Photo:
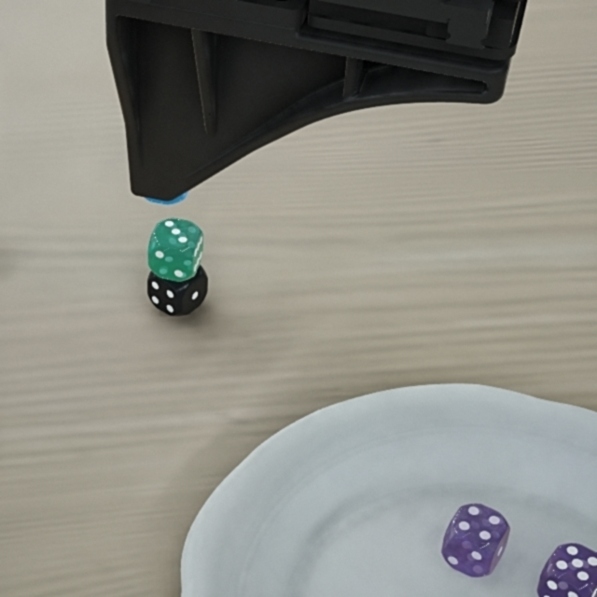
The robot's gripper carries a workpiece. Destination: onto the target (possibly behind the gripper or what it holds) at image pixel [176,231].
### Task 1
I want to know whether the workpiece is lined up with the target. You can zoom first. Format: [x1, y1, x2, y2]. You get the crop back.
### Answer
[100, 180, 220, 300]
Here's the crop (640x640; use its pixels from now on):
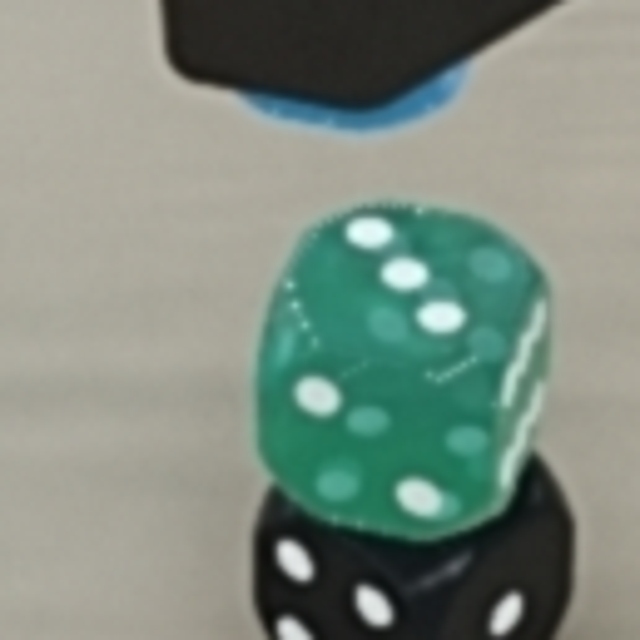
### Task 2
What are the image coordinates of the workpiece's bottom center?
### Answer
(348, 58)
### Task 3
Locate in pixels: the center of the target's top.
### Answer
(405, 274)
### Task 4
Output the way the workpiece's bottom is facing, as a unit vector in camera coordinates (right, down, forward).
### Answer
[-0.05, 0.74, 0.67]
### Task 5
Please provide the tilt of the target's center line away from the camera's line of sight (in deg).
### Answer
50°
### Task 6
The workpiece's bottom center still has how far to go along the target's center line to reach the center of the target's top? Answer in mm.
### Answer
14.5 mm
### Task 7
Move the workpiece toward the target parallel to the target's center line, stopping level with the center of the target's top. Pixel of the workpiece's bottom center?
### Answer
(348, 262)
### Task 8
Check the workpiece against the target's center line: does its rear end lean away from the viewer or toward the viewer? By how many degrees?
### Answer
0°
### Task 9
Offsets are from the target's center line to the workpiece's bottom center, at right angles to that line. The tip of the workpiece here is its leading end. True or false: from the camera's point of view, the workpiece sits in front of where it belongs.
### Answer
False
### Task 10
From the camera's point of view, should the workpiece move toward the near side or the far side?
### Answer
Toward the near side.
